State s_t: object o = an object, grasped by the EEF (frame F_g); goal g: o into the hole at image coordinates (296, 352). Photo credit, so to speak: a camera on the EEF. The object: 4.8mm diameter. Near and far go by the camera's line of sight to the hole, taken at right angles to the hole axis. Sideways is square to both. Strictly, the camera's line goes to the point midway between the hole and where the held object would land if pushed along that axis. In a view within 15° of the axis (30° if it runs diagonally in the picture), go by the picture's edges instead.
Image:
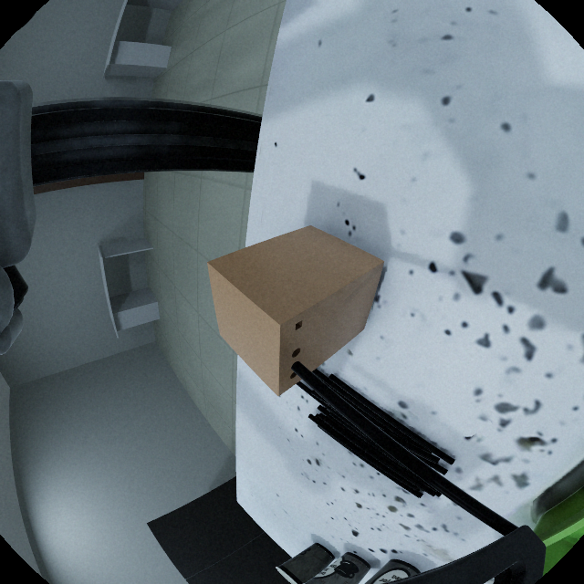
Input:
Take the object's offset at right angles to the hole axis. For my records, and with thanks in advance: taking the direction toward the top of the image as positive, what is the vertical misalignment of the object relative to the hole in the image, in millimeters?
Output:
-4.5 mm
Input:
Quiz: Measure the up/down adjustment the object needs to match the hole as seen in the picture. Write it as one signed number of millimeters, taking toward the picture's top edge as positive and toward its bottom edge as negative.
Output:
+4.5 mm
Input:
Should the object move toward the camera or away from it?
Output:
away
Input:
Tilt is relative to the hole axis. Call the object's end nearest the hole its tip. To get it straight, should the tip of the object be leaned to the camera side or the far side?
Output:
Lean it 9° to the camera side.
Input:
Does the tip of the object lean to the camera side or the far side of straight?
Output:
It leans to the far side, by 9°.
